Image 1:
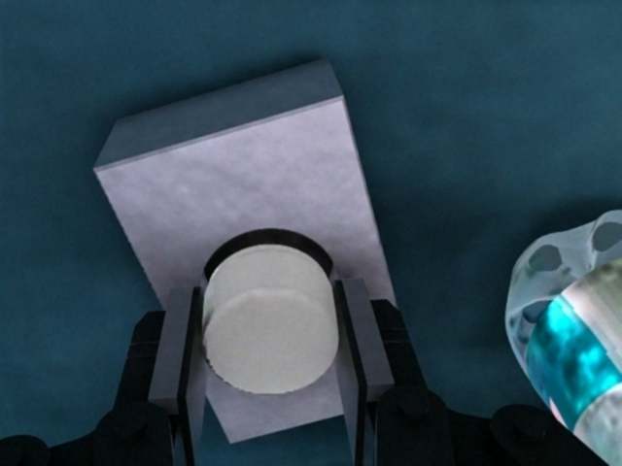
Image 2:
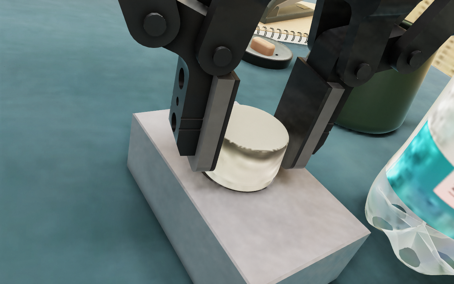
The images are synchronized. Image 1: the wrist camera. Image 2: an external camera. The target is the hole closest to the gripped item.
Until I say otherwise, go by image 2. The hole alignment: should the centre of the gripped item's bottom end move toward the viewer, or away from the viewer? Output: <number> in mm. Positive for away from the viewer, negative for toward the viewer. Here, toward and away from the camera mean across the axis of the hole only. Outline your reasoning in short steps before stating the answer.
Image 2: leading end at (237, 164), hole at (235, 162)
Image 1: leading end at (269, 296), hole at (270, 287)
Let g be the gap along the axis, d the offset away from image 2's camera, and s the offset to the right in image 2
s ≈ 0.8 mm
In image 2 it looks -0.7 mm out along the axis: 0.79 g + 0.61 d = -0.7
In image 1 it looks 2.0 mm out along the axis: 0.57 g - 0.69 d + 0.44 s = 2.0
Solving: g = 0.6 mm, d = -1.9 mm
Answer: 1.9
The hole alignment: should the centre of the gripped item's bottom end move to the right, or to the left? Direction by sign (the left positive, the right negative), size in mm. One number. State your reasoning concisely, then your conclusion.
Leading end at (237, 164), hole at (235, 162)
Gap along the axis ≈ 0.6 mm
Pushed straight in, it lands at (236, 165)
Its miss has a component of 2.1 px to the right
Scale that way ≈ 2.53 px/mm
Offset = 2.1 / 2.53 = 0.8 mm
Answer: 0.8
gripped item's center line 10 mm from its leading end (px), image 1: (270, 321)
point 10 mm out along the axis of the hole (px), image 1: (271, 312)
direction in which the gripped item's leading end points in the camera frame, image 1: [-0.08, -0.50, 0.86]
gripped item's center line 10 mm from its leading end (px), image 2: (243, 144)
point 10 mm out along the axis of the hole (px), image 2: (242, 142)
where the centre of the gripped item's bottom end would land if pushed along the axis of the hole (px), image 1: (269, 294)
